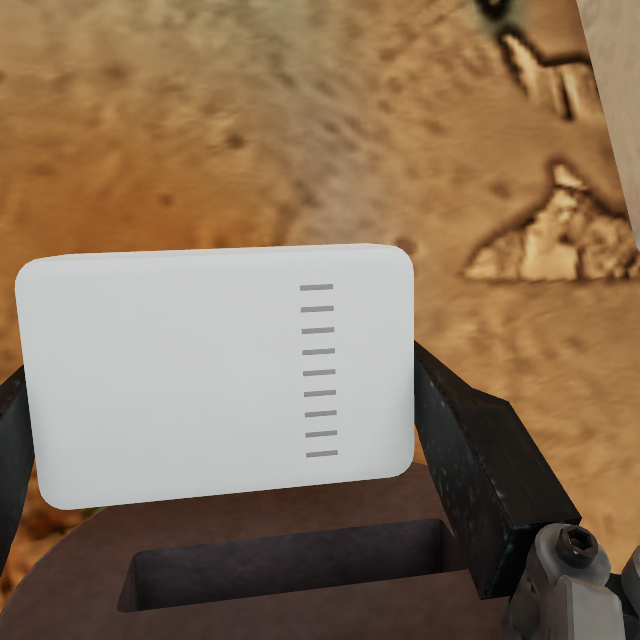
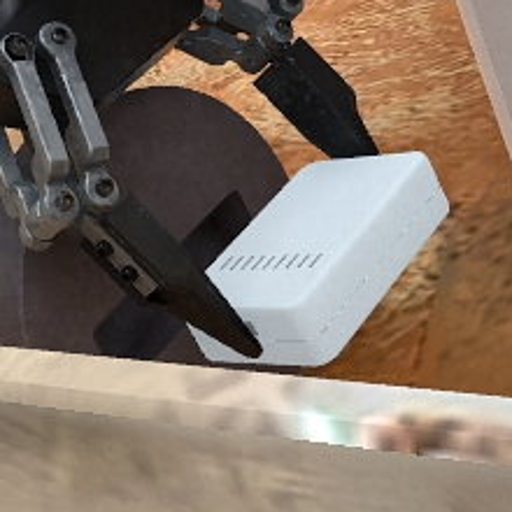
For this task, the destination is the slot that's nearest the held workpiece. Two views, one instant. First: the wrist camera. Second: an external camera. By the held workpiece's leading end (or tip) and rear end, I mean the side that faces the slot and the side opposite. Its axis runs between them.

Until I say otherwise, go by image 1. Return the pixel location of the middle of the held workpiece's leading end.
[236, 475]

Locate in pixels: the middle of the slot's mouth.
[297, 559]

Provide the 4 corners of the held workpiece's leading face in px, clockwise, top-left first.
[77, 471], [382, 443], [408, 479], [49, 515]

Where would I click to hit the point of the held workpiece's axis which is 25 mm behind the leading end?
[230, 370]

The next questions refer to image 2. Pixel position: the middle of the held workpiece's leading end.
[255, 256]

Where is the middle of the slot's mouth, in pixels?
[183, 283]

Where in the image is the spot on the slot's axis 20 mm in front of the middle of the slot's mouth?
[225, 282]

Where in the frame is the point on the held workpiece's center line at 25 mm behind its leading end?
[314, 254]

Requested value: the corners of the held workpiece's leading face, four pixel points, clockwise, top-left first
[303, 164], [328, 215], [203, 358], [172, 303]

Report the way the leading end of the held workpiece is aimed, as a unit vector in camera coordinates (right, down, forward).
[-0.71, 0.07, 0.70]

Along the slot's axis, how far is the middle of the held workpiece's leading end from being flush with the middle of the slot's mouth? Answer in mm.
24 mm

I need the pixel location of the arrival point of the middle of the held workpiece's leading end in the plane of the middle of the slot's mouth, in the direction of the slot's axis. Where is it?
[204, 258]

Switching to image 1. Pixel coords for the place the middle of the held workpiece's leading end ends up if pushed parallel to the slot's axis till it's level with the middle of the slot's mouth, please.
[243, 568]

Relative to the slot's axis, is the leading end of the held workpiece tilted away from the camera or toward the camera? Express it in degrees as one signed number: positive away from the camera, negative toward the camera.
-1

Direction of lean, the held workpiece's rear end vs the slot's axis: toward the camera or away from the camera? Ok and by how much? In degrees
1° away

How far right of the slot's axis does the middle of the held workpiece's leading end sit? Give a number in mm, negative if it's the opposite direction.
-13

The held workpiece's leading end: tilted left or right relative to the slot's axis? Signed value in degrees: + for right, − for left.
-1

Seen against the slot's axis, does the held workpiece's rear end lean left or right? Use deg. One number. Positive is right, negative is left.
1

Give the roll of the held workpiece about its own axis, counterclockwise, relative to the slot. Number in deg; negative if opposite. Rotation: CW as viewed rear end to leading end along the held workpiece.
1

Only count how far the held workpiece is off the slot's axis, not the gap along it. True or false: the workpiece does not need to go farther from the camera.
False

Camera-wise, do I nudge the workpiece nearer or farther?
farther

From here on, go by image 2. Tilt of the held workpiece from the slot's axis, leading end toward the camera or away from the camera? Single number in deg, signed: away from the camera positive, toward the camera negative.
0

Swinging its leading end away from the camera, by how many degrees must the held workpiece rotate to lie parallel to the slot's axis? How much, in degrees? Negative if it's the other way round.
0
